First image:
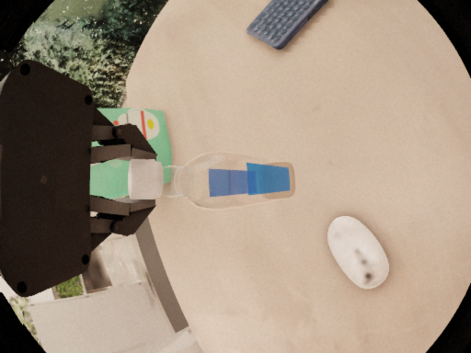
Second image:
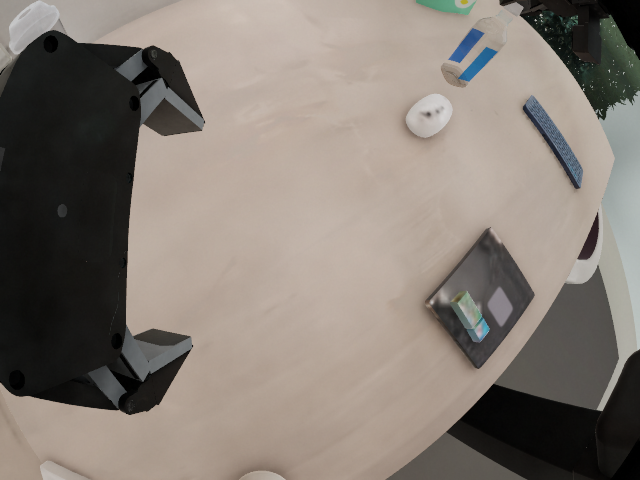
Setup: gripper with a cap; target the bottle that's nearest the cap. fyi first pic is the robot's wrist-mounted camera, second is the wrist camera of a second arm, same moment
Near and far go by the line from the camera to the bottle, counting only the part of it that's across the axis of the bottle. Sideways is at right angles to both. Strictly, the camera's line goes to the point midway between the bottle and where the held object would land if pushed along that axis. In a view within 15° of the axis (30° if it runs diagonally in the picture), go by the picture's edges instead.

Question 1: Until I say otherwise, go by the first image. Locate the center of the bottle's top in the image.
(167, 181)
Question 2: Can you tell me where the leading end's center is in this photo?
(159, 179)
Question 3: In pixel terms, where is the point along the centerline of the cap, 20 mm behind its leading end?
(135, 179)
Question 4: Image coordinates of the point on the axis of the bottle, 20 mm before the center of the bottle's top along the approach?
(146, 181)
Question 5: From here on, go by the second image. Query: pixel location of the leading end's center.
(510, 12)
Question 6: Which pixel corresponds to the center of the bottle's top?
(506, 14)
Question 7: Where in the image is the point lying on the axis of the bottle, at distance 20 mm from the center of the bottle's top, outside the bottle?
(513, 7)
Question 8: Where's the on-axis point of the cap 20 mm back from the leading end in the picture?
(515, 4)
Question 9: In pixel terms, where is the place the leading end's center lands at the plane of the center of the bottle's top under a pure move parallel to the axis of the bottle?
(507, 15)
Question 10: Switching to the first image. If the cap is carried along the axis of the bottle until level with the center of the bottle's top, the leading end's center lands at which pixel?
(168, 179)
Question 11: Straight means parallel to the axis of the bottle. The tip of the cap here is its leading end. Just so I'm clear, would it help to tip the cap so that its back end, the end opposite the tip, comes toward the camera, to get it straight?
Yes
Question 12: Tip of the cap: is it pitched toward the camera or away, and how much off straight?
Toward, 14°
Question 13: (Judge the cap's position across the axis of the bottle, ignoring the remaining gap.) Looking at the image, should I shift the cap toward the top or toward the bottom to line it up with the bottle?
Shift it toward the bottom of the image.
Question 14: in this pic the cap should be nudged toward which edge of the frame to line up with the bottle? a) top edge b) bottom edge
b
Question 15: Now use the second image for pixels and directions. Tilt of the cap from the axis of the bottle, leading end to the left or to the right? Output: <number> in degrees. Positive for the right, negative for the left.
9
